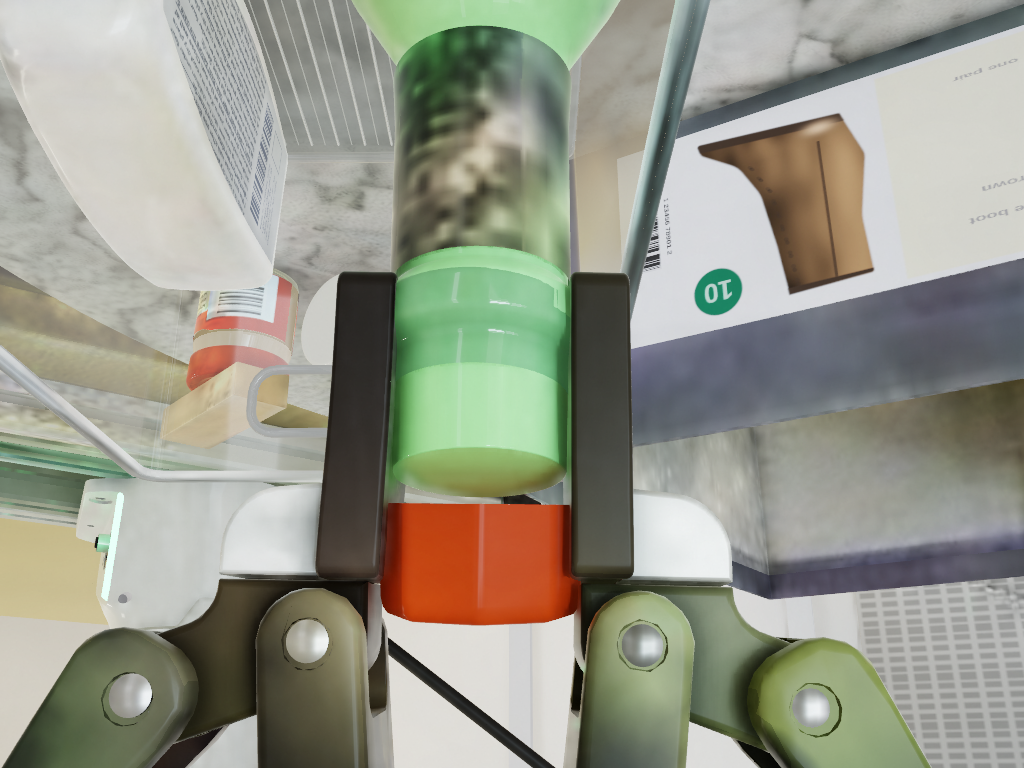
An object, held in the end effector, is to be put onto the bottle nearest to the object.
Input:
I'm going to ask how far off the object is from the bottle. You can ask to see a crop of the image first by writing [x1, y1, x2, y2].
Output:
[300, 320, 600, 620]
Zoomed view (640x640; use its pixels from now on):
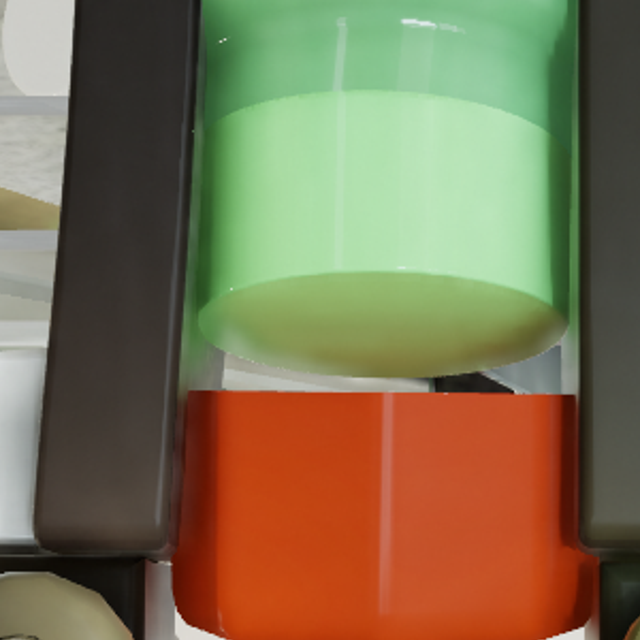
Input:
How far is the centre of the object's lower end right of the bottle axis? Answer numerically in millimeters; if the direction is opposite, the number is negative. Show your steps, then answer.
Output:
Leading end at (387, 390), bottle at (381, 330)
Gap along the axis ≈ 3.6 mm
Pushed straight on, it lands at (388, 331)
Its miss has a component of 6.4 px right
Scale that way ≈ 17.16 px/mm
Offset = 6.4 / 17.16 = 0.4 mm
Answer: 0.4
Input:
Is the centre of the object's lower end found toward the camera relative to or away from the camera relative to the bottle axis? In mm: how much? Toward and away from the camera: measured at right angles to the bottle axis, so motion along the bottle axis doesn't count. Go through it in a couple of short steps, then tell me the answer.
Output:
Leading end at (387, 390), bottle at (381, 330)
Gap along the axis ≈ 3.6 mm
Pushed straight on, it lands at (388, 331)
Its miss has a component of 0.8 px away from the camera
Scale that way ≈ 4.96 px/mm
Offset = 0.8 / 4.96 = 0.2 mm
Answer: away, 0.2 mm
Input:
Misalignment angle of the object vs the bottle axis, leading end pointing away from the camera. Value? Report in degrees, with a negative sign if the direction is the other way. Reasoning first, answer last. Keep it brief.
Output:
If it were straight, the object would be seen about 75° from end-on
It's seen about 90° from end-on
Its tail end leans 90 - 75 = 15° away from the camera, so its leading end points toward the camera
Answer: -15
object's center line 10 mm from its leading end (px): (385, 567)
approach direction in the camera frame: [0.00, -0.93, 0.37]
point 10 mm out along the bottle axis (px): (379, 500)
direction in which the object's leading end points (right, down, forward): [0.01, -0.99, 0.12]
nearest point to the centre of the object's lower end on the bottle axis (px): (380, 390)
